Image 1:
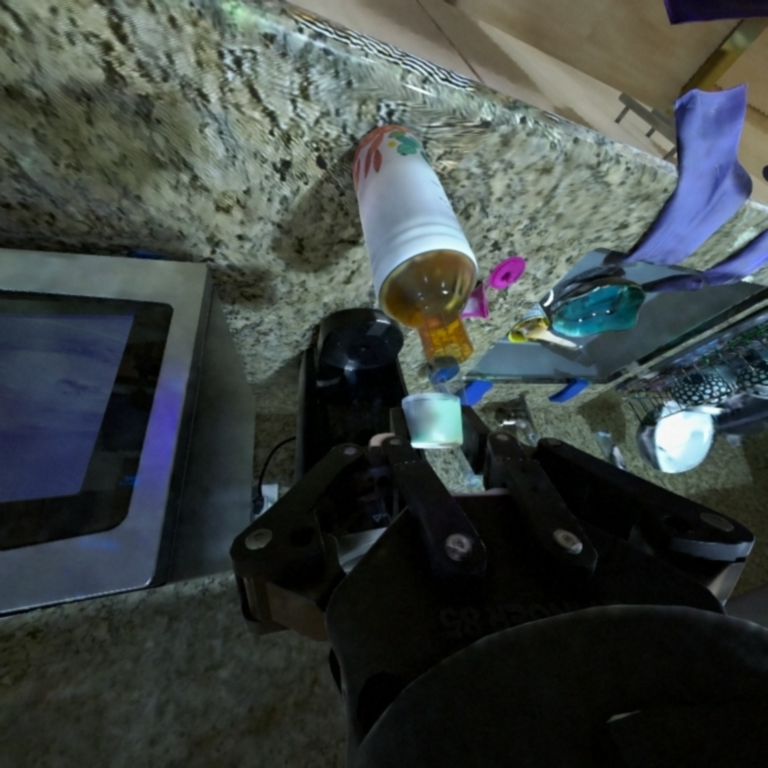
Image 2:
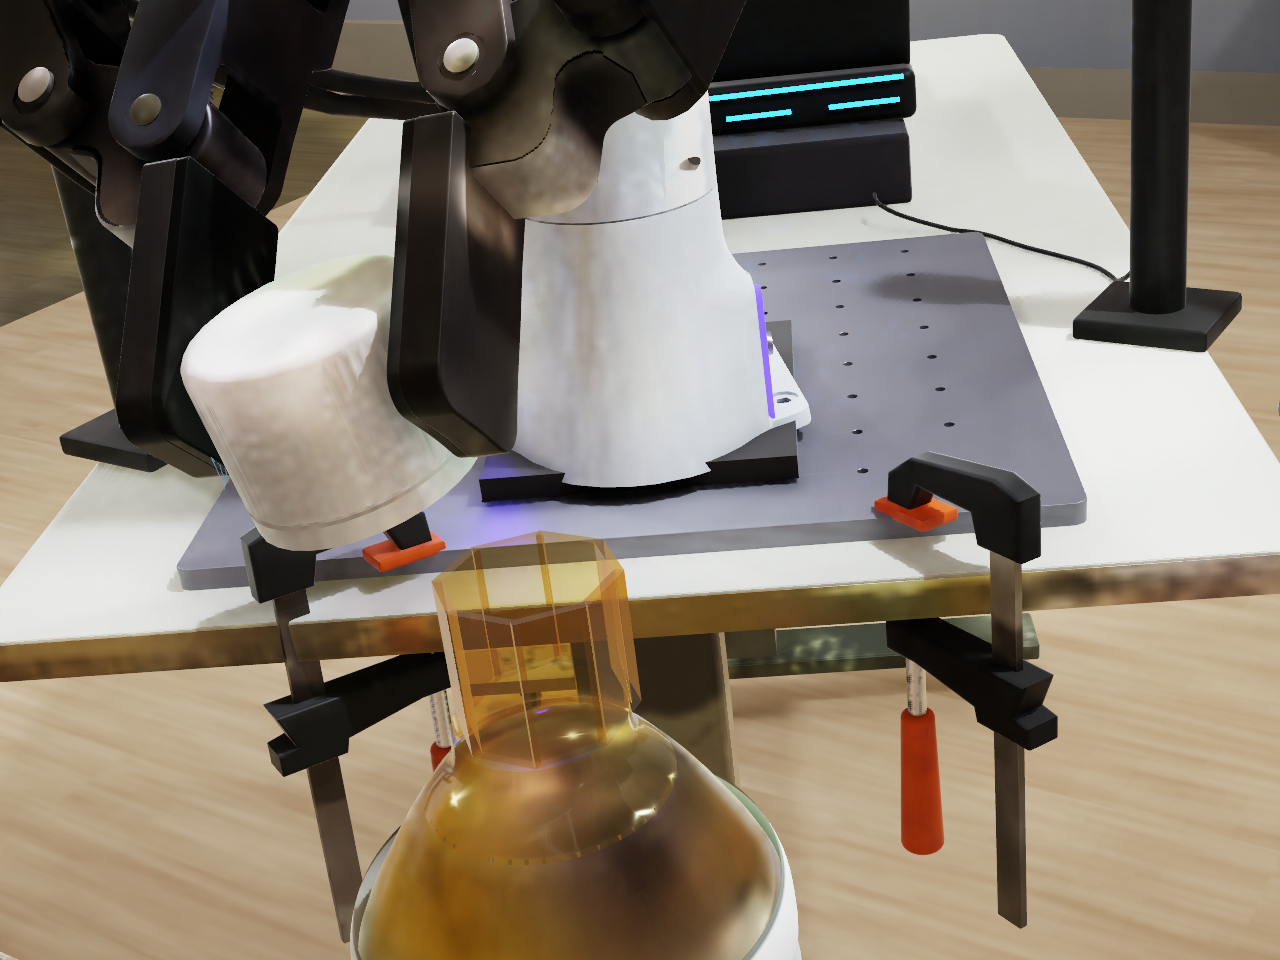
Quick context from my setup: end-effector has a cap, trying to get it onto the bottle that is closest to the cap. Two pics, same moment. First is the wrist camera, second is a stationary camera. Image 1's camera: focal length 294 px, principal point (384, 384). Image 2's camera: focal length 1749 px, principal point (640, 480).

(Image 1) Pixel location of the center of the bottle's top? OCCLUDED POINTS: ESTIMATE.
(450, 355)

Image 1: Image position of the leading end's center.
(430, 400)

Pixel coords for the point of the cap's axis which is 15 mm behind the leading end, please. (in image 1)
(431, 427)

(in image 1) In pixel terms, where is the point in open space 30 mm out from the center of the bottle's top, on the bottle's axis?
(466, 404)

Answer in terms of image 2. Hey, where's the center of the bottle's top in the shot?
(526, 575)

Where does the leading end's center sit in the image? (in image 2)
(370, 475)

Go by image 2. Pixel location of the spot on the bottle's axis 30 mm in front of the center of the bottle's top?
(494, 373)

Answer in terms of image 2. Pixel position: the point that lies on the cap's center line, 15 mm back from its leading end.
(322, 379)

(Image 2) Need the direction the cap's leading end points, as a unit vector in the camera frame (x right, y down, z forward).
[0.32, 0.80, 0.50]

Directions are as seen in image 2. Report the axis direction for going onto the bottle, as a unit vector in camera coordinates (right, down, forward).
[0.11, 0.90, 0.43]

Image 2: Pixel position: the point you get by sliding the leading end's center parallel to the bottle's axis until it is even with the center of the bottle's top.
(397, 611)

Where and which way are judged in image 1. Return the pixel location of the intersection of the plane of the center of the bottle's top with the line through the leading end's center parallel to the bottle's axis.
(422, 369)

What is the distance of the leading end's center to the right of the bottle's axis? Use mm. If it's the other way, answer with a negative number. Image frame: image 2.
-18.0

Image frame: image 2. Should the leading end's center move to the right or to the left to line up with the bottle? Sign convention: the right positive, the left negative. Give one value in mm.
18.0

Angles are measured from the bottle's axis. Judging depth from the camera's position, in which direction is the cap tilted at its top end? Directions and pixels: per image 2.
Toward the camera's position

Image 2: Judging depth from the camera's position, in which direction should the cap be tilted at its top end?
Away from the camera's position

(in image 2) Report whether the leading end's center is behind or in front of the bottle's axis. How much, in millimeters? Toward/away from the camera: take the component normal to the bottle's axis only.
in front, 3.6 mm

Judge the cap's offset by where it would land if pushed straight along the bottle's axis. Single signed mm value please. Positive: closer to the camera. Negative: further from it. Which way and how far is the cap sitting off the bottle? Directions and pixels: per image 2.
3.6

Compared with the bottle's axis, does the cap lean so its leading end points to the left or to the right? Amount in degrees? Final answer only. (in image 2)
right, 13°

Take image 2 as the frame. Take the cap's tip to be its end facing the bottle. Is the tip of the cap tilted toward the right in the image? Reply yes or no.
yes

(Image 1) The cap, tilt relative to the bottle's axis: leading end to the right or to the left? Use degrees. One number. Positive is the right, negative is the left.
13

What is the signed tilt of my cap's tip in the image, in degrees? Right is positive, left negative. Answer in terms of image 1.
13°
